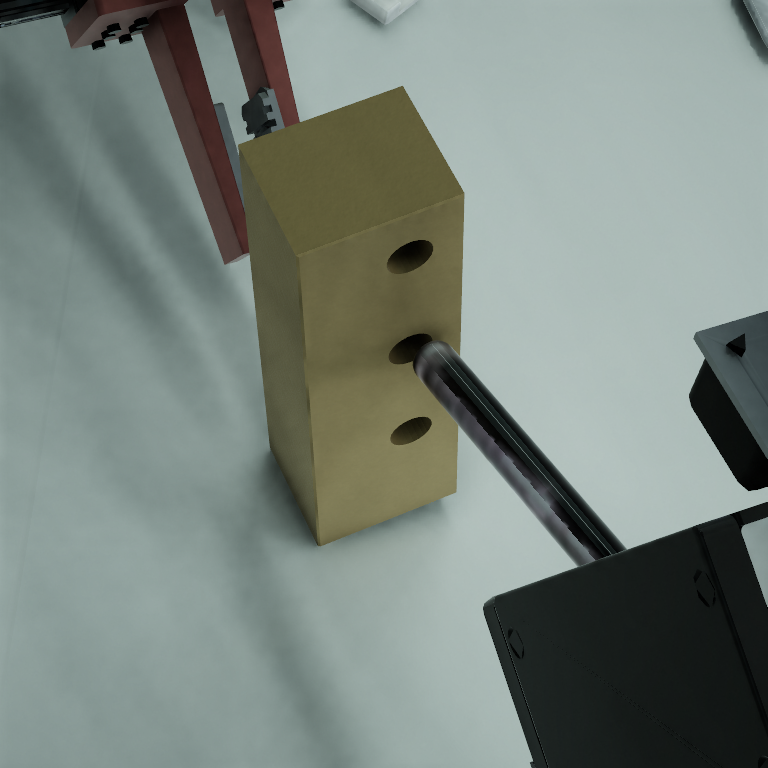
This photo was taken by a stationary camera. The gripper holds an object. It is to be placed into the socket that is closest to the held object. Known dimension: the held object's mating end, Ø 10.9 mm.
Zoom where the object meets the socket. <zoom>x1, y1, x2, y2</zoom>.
<zoom>310, 270, 550, 510</zoom>
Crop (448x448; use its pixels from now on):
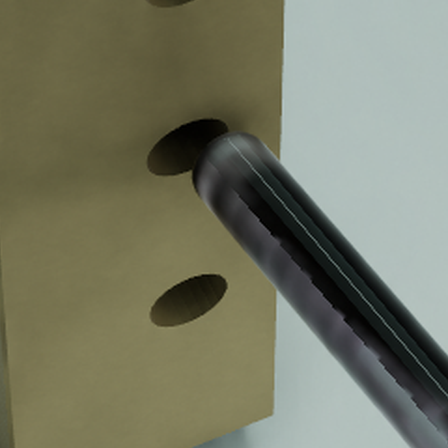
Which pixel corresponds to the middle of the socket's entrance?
(187, 147)
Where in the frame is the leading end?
(223, 160)
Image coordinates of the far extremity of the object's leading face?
(239, 185)
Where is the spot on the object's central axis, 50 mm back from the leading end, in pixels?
(407, 376)
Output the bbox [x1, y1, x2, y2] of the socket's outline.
[146, 118, 228, 176]
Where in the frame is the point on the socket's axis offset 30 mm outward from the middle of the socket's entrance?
(284, 327)
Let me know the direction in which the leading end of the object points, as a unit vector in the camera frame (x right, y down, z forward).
[-0.44, -0.54, 0.72]
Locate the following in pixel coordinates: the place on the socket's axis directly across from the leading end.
(199, 169)
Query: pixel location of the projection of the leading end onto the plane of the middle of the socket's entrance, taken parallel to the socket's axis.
(211, 139)
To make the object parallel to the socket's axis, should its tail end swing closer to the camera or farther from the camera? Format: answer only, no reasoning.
farther
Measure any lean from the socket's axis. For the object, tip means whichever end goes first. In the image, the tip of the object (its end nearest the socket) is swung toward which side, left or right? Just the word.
left
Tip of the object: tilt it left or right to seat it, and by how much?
Right by 8°
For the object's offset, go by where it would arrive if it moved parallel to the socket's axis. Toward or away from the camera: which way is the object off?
Away from the camera
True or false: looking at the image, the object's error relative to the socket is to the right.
True
